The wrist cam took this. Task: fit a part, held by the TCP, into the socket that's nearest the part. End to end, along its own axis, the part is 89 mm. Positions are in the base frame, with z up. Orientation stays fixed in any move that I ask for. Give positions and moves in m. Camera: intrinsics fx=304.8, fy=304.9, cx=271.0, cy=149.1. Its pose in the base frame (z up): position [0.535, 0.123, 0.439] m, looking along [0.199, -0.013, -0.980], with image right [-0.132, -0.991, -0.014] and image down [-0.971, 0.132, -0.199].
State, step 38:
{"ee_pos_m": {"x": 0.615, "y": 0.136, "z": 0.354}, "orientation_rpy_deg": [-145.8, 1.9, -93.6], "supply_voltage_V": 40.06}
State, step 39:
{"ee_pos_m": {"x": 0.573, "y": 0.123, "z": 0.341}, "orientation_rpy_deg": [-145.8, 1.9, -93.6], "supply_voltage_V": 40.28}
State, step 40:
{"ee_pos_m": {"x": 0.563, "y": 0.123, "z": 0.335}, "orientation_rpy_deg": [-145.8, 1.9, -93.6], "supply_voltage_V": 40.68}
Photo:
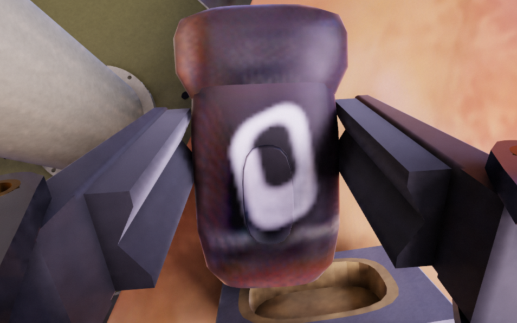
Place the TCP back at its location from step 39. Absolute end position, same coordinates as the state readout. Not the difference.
{"x": 0.573, "y": 0.123, "z": 0.341}

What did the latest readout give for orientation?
[-145.8, 1.9, -93.6]
